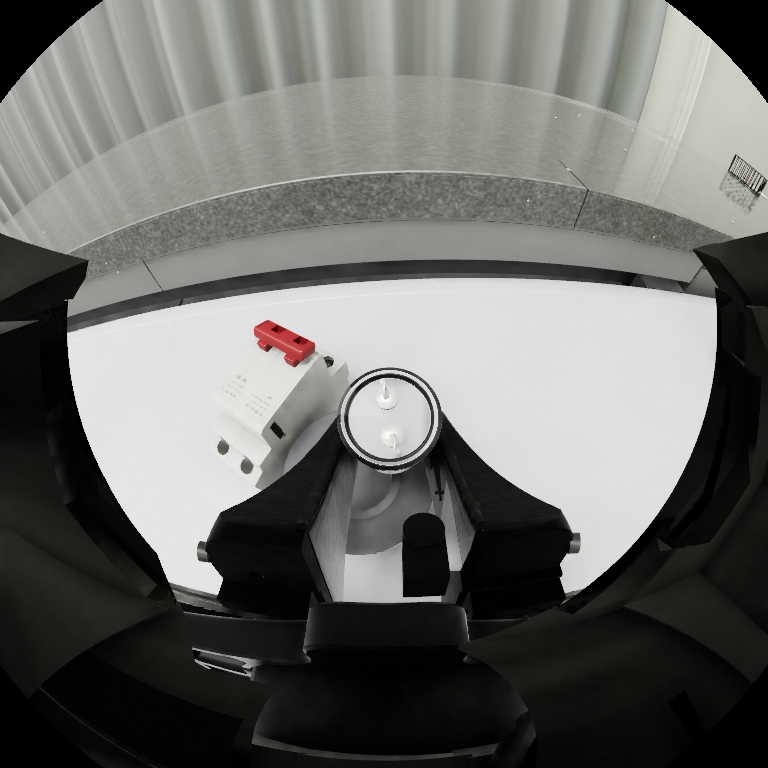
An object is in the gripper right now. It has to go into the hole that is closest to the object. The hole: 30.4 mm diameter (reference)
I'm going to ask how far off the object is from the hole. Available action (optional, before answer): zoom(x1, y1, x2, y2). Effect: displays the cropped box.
zoom(240, 300, 520, 580)
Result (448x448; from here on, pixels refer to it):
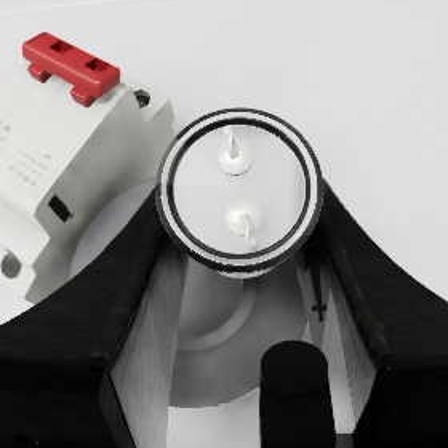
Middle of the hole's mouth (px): (187, 282)
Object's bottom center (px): (241, 221)
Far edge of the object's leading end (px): (227, 167)
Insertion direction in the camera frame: [0.04, 0.49, 0.87]
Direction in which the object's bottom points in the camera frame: [0.03, 0.29, 0.96]
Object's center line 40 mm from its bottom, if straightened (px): (237, 143)
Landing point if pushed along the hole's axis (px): (242, 244)
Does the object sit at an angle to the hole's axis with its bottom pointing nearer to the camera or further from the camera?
Further
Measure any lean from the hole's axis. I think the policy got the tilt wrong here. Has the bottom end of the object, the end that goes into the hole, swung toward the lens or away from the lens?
away
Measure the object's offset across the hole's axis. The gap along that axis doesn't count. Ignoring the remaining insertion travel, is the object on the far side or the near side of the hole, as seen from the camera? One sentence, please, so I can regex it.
It is on the far side.
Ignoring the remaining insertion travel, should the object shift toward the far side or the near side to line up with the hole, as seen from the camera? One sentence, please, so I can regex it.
It should shift toward the near side.
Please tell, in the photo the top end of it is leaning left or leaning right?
left
